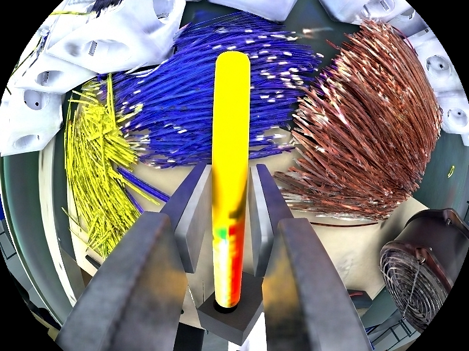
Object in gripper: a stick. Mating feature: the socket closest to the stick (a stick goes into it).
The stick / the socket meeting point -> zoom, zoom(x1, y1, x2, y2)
zoom(190, 250, 290, 350)
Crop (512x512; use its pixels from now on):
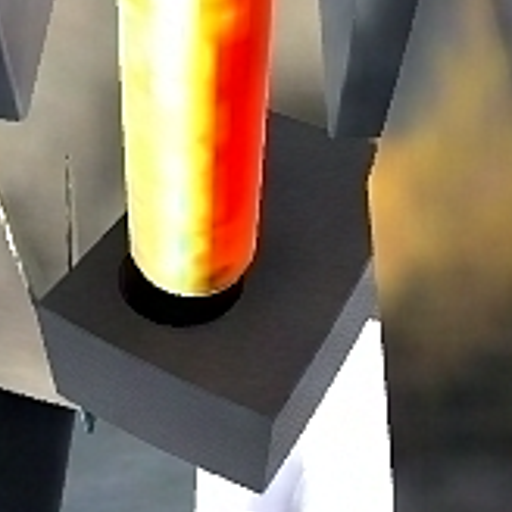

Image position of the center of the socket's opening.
(180, 277)

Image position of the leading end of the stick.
(192, 255)

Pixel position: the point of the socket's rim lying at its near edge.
(181, 327)

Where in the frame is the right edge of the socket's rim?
(244, 276)

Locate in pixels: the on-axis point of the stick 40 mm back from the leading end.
(194, 46)

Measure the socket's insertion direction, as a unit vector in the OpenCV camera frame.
[-0.02, 0.98, 0.20]

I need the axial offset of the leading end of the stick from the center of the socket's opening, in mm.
9 mm

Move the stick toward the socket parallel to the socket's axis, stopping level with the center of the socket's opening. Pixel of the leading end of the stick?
(192, 289)

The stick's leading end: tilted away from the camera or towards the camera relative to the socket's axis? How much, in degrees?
Towards, 1°

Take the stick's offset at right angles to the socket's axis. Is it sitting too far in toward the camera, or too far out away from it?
Too far in toward the camera

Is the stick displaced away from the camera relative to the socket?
No

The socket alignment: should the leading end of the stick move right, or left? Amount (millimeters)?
Left, 2 mm

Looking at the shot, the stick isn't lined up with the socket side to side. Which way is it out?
Right
